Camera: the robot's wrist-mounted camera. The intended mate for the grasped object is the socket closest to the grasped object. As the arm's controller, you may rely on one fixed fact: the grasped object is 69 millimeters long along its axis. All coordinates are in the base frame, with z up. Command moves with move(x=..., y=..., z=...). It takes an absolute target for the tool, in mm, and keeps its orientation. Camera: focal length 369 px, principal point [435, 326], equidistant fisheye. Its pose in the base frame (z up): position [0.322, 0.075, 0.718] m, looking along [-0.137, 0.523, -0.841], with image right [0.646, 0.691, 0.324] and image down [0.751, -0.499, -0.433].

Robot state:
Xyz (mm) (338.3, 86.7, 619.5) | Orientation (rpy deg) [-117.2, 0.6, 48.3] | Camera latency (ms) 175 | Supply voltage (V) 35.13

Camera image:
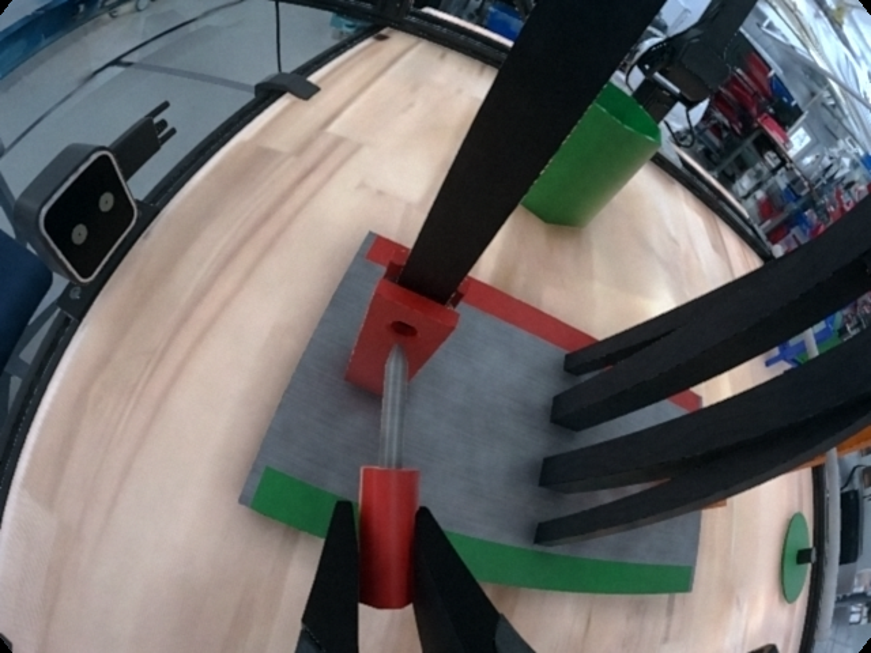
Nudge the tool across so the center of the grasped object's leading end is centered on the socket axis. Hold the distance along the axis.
move(x=338.0, y=86.5, z=621.6)
